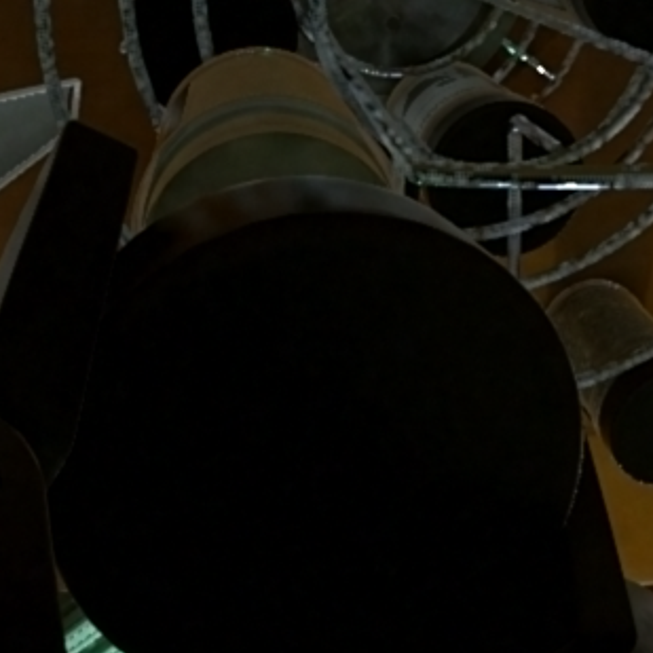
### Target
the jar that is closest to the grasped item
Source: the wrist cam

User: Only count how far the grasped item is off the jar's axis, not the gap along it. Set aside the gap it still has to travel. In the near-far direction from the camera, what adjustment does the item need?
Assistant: Move it farther from the camera.
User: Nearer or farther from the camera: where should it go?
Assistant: farther
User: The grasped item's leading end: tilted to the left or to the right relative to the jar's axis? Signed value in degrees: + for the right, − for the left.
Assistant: -7
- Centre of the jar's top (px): [271, 241]
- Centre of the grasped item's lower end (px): [295, 423]
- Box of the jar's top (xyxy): [152, 124, 390, 351]
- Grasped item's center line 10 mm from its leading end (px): [318, 476]
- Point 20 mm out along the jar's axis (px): [277, 285]
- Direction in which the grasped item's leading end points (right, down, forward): [-0.27, -0.36, 0.89]
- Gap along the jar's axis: 72.0 mm
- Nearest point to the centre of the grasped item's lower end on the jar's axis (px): [304, 476]
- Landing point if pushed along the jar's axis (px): [266, 207]
